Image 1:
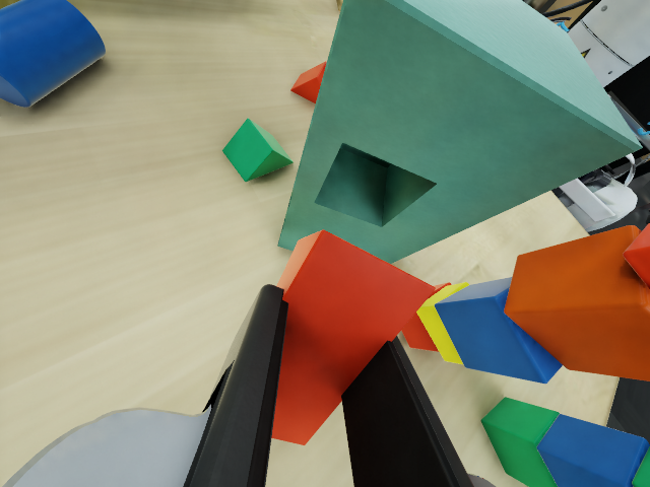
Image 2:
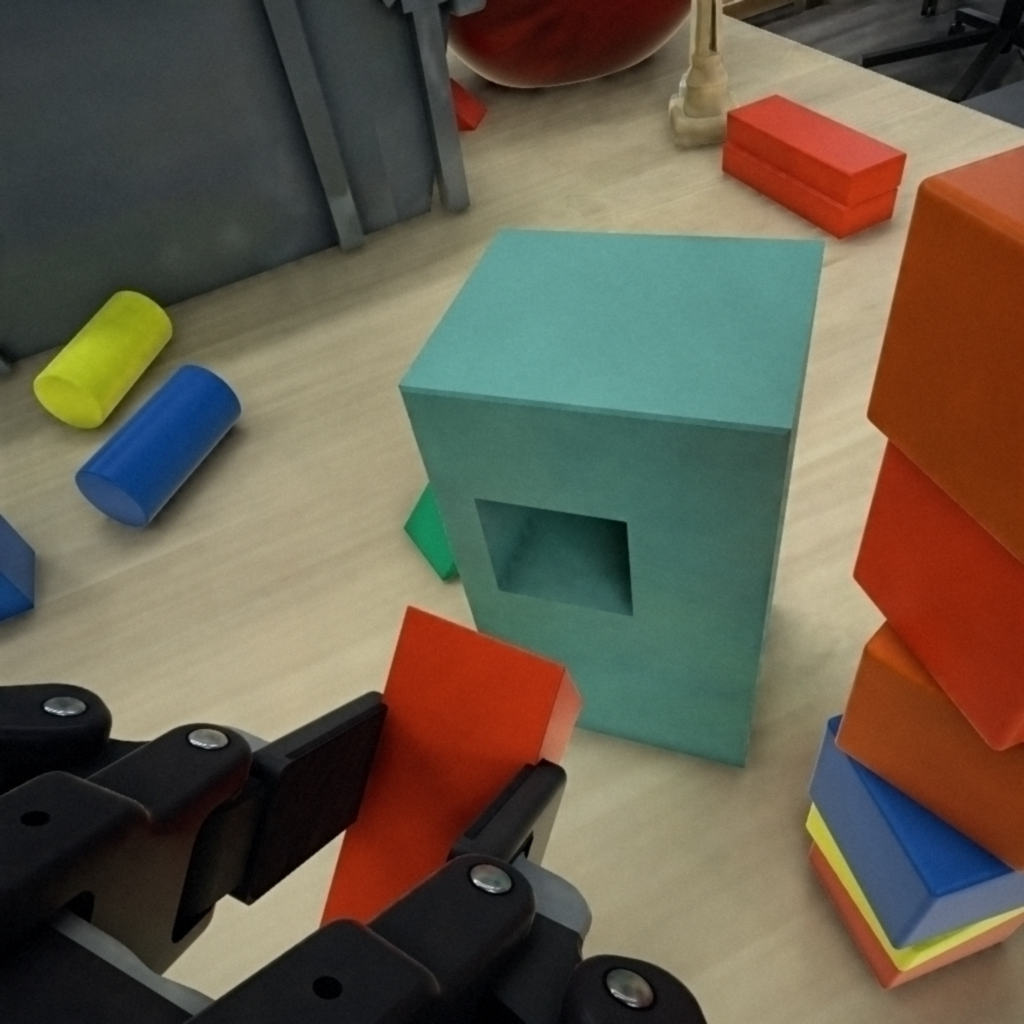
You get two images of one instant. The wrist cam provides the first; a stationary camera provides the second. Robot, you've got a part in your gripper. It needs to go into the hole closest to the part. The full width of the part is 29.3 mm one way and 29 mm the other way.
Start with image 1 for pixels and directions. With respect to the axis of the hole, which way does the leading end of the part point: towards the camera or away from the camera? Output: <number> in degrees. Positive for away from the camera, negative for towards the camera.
-13
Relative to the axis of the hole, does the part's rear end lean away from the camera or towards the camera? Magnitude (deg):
13 degrees away
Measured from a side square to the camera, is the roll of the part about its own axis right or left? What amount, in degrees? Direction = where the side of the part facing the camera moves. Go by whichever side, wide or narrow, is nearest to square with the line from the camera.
23 degrees right
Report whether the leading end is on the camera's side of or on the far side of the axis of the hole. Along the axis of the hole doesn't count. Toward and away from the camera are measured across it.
Camera's side
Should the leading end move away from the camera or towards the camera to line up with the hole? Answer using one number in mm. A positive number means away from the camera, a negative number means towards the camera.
3.9
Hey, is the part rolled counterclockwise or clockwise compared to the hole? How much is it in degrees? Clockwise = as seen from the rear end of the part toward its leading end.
5 degrees clockwise
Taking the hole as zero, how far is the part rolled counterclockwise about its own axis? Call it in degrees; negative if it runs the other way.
-5
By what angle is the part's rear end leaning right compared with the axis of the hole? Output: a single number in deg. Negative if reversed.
-14
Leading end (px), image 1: [354, 259]
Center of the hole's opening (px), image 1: [366, 194]
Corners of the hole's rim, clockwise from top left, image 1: [342, 142], [437, 183], [381, 227], [314, 202]
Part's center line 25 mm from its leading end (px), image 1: [317, 348]
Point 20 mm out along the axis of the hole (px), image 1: [359, 246]
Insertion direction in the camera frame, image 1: [0.20, -0.88, 0.42]
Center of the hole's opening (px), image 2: [556, 559]
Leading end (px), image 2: [500, 655]
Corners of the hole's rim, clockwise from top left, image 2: [473, 498], [626, 522], [633, 616], [498, 590]
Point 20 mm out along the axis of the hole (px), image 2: [525, 640]
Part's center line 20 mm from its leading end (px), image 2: [454, 761]
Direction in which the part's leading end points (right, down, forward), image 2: [0.40, -0.86, 0.31]
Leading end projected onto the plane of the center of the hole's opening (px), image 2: [544, 547]
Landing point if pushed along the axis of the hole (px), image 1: [365, 186]
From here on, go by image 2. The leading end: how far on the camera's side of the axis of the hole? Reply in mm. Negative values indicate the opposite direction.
2.5
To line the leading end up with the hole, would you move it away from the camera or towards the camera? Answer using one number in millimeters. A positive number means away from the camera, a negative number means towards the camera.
2.5
